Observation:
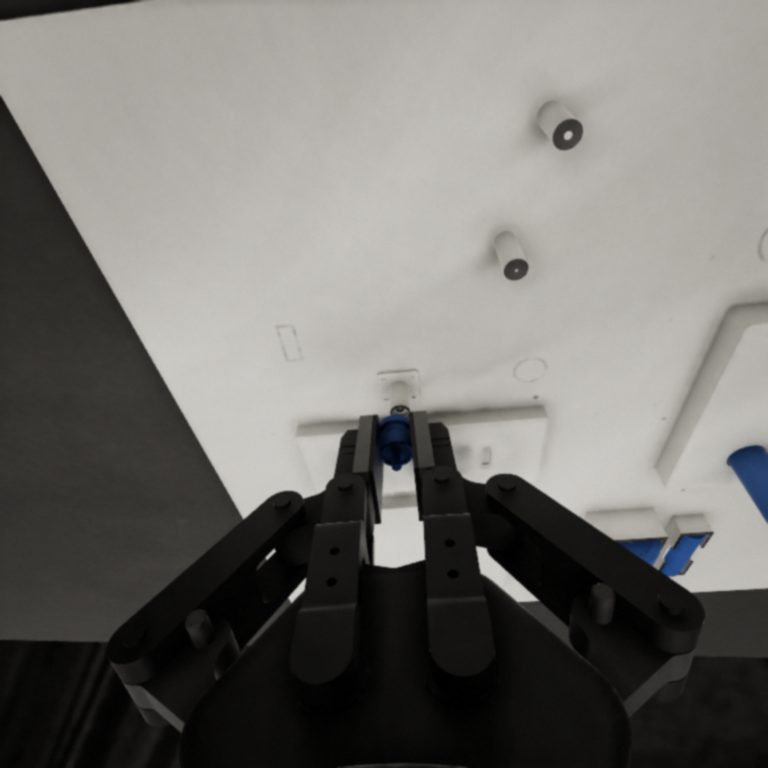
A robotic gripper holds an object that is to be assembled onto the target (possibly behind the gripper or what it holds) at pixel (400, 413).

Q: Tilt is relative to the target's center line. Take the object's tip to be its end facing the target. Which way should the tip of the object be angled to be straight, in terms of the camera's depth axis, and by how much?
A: Toward the camera, 8.8°
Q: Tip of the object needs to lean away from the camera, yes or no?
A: No
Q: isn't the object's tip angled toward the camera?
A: no
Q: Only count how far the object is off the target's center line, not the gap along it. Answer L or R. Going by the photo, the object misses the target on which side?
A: L
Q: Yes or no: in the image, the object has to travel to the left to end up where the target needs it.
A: No
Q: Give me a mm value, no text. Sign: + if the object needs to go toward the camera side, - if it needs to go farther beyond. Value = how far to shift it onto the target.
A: -3
